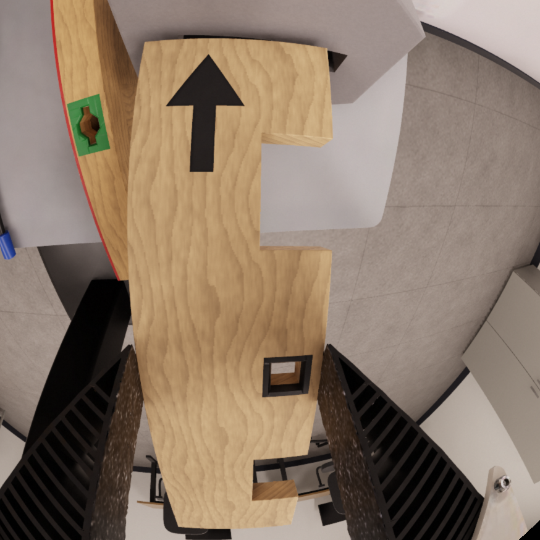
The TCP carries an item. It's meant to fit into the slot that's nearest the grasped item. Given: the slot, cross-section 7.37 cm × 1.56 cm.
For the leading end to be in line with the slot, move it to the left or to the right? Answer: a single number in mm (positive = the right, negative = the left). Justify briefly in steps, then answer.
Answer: Leading end at [235, 47], slot at [263, 50]
Gap along the axis ≈ 5.7 mm
Pushed straight in, it lands at [236, 37]
Its miss has a component of 27.5 px to the left
Scale that way ≈ 2.36 px/mm
Offset = 27.5 / 2.36 = 11.7 mm
Answer: 11.7
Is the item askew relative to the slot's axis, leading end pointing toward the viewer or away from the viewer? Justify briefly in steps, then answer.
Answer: If it were straight, the item would be seen about 50° from end-on
It's seen about 55° from end-on
Its back end leans 55 - 50 = 5° away from the viewer, so its leading end points toward the viewer
Answer: Toward
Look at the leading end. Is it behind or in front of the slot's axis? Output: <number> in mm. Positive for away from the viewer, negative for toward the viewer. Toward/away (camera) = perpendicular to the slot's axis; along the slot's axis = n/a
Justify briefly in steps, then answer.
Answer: Leading end at [235, 47], slot at [263, 50]
Gap along the axis ≈ 5.7 mm
Pushed straight in, it lands at [236, 37]
Its miss has a component of 12.2 px toward the viewer
Scale that way ≈ 1.42 px/mm
Offset = 12.2 / 1.42 = 8.6 mm
Answer: -8.6
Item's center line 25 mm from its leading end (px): [233, 100]
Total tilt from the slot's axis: 5°
